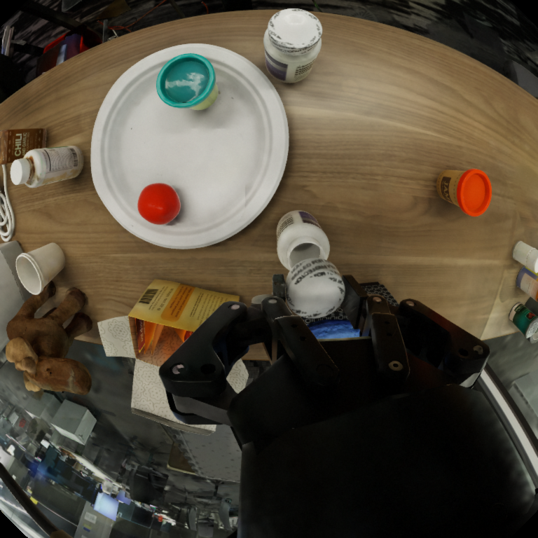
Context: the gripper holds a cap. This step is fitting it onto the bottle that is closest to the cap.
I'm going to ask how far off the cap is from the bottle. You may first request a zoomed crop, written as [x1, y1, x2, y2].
[260, 220, 360, 320]
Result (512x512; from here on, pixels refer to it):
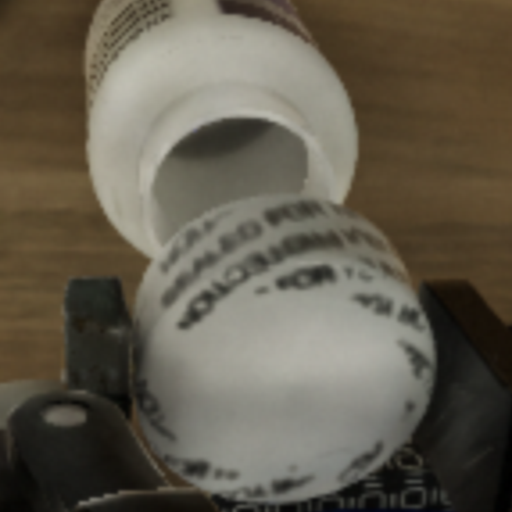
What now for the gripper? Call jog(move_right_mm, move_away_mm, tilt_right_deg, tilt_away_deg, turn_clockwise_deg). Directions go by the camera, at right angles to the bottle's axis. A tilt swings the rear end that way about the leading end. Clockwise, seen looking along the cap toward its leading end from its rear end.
jog(0.0, -3.2, 1, -7, 0)
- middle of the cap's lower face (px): [272, 312]
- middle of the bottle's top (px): [239, 203]
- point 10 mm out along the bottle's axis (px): [247, 229]
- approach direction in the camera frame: [0.02, -0.43, 0.90]
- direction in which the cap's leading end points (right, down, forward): [-0.01, -0.54, 0.84]
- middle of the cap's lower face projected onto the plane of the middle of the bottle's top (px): [245, 221]
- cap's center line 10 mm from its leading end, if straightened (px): [283, 349]
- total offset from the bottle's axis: 3 mm
